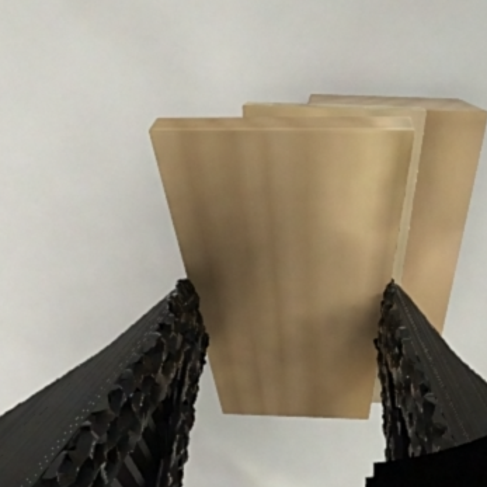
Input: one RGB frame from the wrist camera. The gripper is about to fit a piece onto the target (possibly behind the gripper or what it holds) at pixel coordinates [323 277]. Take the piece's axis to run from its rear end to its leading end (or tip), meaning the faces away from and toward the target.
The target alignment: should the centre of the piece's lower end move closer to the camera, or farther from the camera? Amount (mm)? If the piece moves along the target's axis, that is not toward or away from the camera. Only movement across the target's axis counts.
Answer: 4.4 mm farther
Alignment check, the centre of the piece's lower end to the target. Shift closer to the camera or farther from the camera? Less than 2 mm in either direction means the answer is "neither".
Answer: farther
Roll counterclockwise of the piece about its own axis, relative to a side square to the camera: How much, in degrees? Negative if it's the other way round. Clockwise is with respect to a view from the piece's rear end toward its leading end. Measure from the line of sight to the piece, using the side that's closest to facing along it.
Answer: 5
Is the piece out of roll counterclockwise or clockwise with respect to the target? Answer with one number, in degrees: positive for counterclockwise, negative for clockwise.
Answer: 2
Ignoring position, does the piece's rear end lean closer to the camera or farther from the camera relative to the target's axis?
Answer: farther
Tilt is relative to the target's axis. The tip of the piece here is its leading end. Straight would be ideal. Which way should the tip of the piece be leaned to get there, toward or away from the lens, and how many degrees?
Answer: Away from the lens, 15°
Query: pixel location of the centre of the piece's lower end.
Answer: x=290, y=298
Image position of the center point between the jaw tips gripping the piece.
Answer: x=290, y=296
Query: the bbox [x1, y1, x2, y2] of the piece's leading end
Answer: [156, 114, 411, 403]
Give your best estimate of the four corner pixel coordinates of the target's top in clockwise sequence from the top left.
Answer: x=240, y=104, x=428, y=109, x=384, y=404, x=249, y=397
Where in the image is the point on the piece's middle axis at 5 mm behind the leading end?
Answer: x=289, y=313
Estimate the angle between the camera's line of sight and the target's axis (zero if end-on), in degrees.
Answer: 29
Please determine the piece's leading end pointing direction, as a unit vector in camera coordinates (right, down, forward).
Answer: [0.06, -0.66, 0.75]
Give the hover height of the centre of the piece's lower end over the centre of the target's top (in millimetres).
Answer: 20.0
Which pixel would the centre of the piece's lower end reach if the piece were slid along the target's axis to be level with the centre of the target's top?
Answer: x=294, y=263
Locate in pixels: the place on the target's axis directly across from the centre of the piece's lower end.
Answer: x=324, y=315
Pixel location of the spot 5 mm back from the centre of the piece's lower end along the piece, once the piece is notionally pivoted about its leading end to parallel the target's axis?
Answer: x=289, y=309
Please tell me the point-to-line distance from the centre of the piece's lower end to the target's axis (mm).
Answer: 9.9
